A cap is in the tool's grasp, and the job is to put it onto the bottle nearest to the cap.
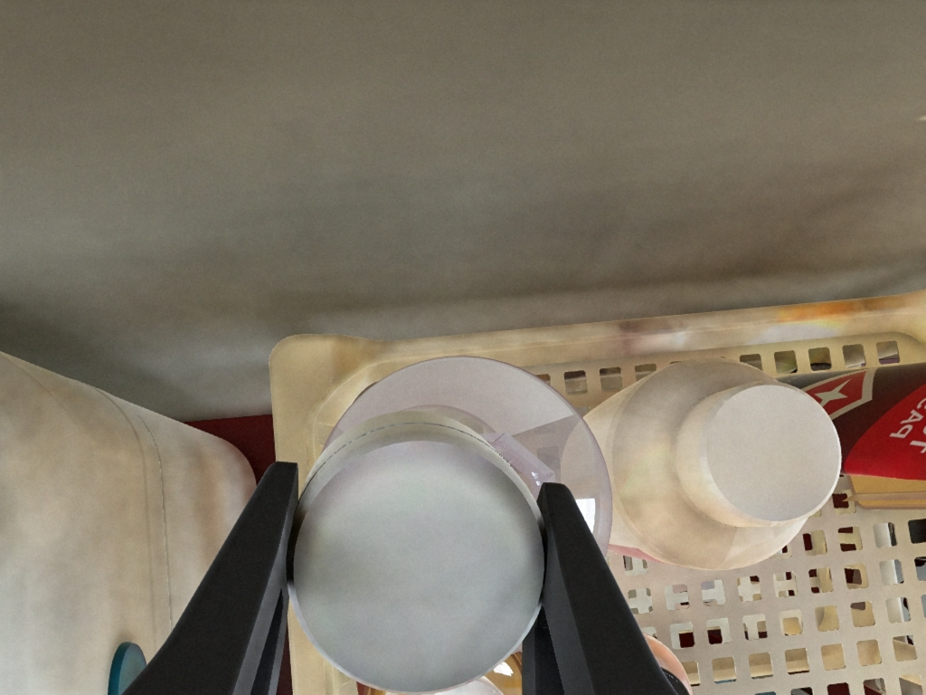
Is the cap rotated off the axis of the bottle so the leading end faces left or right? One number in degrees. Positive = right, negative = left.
-2
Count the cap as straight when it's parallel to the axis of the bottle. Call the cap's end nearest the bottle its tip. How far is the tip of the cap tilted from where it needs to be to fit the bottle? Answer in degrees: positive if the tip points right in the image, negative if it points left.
-2°
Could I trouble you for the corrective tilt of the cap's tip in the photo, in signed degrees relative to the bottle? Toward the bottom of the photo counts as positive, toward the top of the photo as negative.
+10°
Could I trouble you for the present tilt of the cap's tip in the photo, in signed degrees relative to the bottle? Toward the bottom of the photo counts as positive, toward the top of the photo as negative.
-10°
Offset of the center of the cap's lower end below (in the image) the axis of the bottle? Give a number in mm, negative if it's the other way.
+2
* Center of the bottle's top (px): (482, 511)
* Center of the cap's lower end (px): (409, 523)
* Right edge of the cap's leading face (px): (520, 522)
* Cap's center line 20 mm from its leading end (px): (416, 553)
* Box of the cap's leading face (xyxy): [296, 410, 520, 635]
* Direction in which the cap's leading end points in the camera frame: [-0.10, 0.00, 1.00]
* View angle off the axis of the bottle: 5°
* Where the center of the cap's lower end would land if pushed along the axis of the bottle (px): (409, 521)
